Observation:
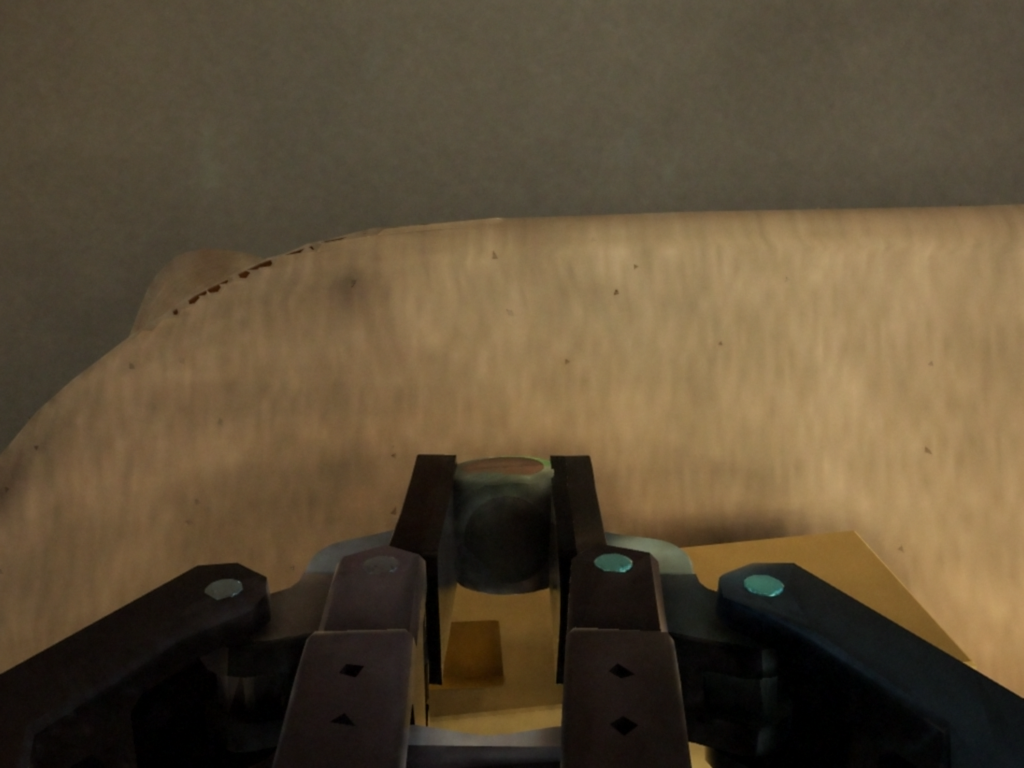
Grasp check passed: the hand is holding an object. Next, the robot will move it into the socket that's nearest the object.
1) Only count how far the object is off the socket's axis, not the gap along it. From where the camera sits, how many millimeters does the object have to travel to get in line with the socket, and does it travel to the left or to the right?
13.5 mm, to the left

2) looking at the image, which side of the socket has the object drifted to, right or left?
right

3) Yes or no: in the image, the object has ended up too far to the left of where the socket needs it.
No

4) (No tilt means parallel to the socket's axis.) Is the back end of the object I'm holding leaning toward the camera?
No.

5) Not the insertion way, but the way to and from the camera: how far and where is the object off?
3.2 mm too close to the camera
